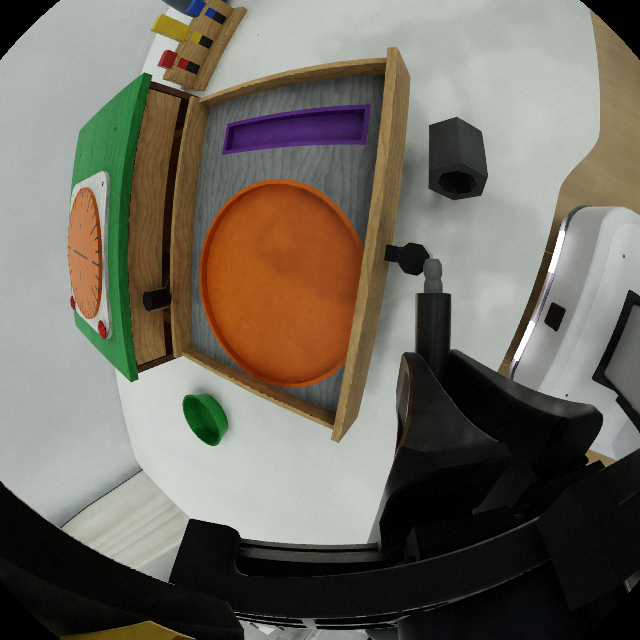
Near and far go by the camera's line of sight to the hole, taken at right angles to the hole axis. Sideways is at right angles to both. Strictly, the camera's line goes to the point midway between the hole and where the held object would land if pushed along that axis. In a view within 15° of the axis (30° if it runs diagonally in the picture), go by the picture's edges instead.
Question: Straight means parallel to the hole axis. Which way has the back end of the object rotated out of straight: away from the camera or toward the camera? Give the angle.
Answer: Away from the camera, 13°
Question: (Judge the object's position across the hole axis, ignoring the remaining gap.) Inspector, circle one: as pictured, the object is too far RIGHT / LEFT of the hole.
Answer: Left
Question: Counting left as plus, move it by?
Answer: -10.4 mm
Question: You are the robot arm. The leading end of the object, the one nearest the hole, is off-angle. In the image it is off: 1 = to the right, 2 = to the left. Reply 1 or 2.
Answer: 2
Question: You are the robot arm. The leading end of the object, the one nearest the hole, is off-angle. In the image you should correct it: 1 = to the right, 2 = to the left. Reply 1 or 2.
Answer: 1
